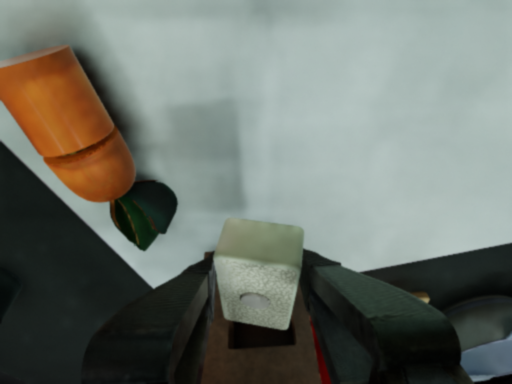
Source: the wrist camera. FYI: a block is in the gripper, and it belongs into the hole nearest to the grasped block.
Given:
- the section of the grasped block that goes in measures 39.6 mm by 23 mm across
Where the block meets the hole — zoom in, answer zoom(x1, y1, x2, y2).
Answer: zoom(170, 194, 360, 384)
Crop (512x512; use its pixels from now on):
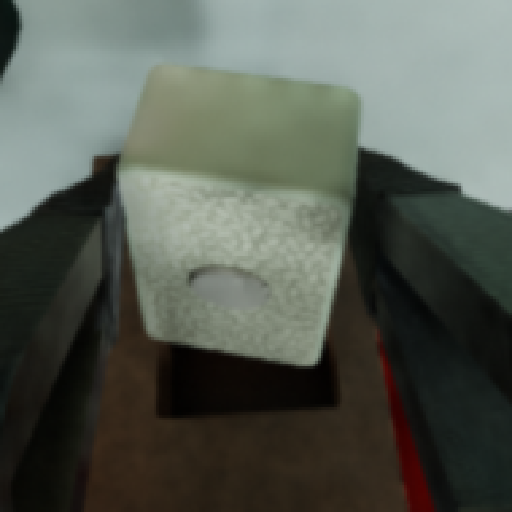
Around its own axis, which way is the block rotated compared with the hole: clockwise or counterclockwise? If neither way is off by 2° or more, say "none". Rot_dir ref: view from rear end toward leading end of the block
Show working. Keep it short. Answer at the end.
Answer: Across its leading end, its midline runs from (161, 290) to (318, 318)
Matched to the hole, that would run from (158, 308) to (318, 300)
So it's rolled about 13° clockwise
Final answer: clockwise
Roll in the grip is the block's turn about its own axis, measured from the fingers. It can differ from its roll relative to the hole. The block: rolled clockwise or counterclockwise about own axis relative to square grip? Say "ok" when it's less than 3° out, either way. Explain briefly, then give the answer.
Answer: Across its leading end, its midline runs from (161, 290) to (318, 318)
Square in the fingers, that would run from (158, 308) to (318, 300)
So it's rolled about 13° clockwise
Final answer: clockwise
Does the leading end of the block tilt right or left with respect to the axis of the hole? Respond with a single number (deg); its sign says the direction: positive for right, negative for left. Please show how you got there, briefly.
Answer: Leading end at (238, 304)
50 mm back along its center line: (235, 192)
If it were straight, that would be at (219, 176)
The difference has a component of 13.8 px right
At about 5.32 px/mm, that's 13.8 / 5.32 = 2.6 mm
Its rear end leans asin(2.6 / 50) = 3° that way, so its leading end points left
Final answer: -3
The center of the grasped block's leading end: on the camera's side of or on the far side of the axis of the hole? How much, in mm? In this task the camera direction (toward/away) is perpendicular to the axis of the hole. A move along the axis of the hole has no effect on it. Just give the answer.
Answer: 0.3 mm to the far side
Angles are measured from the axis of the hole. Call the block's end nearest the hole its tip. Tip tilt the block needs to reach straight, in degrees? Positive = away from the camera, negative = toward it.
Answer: -4°
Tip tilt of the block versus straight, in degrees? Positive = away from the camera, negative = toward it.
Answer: +4°
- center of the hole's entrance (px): (245, 354)
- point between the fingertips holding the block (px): (233, 159)
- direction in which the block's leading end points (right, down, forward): [0.02, 0.70, 0.72]
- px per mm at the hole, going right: 4.0
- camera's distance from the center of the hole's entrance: 22.1 cm
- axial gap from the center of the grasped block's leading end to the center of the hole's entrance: 25.1 mm
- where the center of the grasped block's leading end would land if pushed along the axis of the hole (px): (246, 352)
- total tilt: 5°
